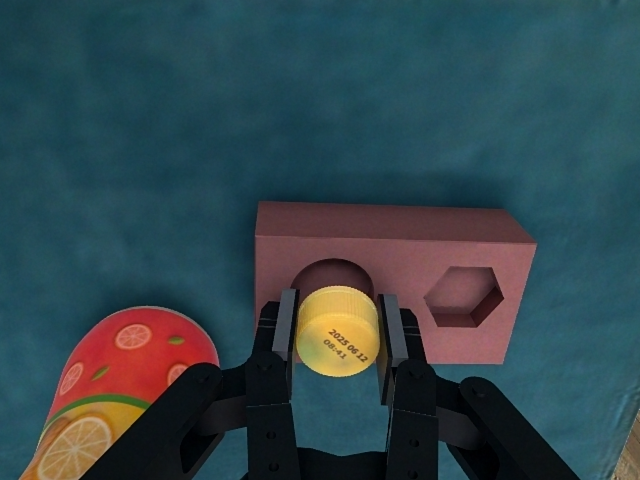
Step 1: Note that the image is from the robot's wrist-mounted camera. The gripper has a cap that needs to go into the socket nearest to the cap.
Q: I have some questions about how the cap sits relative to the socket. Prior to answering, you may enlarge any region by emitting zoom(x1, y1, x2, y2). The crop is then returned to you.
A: zoom(250, 220, 440, 410)
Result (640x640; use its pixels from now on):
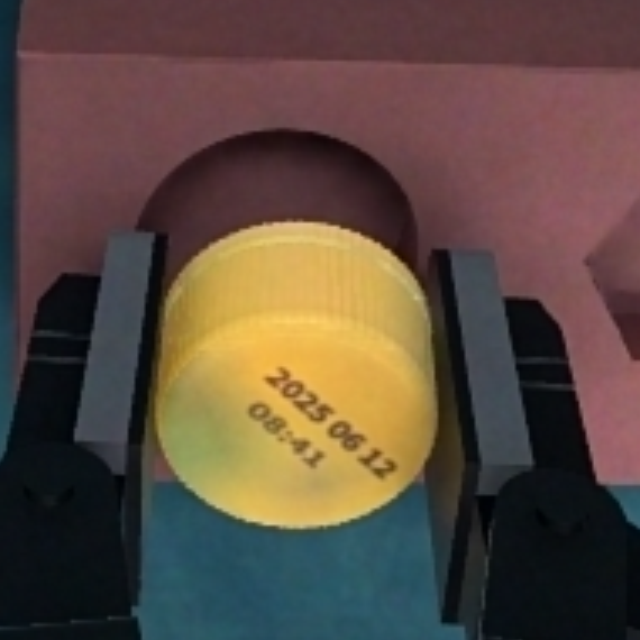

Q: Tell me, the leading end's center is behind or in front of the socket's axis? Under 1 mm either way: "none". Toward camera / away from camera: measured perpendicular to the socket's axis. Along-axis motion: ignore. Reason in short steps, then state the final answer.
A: Leading end at x=295, y=330, socket at x=275, y=254
Gap along the axis ≈ 12.9 mm
Pushed straight in, it lands at x=285, y=267
Its miss has a component of 13.8 px away from the viewer
Scale that way ≈ 6.94 px/mm
Offset = 13.8 / 6.94 = 2.0 mm
So: Behind

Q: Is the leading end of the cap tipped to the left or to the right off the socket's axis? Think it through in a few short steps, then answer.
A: Leading end at x=295, y=330
10 mm back along its center line: x=295, y=388
If it were straight, that would be at x=304, y=384
The difference has a component of 8.6 px to the left
At about 9.19 px/mm, that's 8.6 / 9.19 = 0.9 mm
Its back end leans asin(0.9 / 10) = 5° that way, so its leading end points to the right
So: Right

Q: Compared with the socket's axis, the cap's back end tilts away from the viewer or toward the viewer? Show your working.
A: If it were straight, the cap would be seen about 36° from end-on
It's seen about 39° from end-on
Its back end leans 39 - 36 = 3° away from the viewer, so its leading end points toward the viewer
So: Away
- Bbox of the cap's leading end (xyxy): [161, 220, 430, 431]
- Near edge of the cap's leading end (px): x=278, y=220
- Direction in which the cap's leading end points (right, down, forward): [0.03, -0.51, 0.86]
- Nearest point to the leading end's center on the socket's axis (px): x=285, y=317
